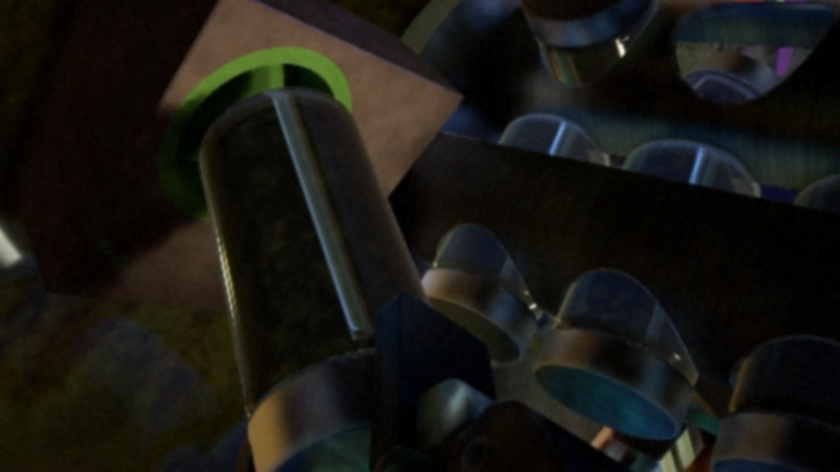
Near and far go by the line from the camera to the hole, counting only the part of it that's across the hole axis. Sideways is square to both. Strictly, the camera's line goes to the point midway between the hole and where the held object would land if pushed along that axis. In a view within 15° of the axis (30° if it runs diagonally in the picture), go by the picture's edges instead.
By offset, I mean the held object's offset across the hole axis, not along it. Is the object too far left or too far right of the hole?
right
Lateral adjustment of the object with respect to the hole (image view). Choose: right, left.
Left
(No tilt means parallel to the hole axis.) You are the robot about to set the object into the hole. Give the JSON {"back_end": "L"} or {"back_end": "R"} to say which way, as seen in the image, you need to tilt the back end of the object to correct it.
{"back_end": "R"}
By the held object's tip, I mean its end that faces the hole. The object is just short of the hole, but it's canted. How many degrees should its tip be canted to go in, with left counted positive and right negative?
+15°
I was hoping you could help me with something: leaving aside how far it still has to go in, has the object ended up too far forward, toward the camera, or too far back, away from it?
forward
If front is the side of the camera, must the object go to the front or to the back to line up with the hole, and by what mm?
To the back, 1.6 mm.
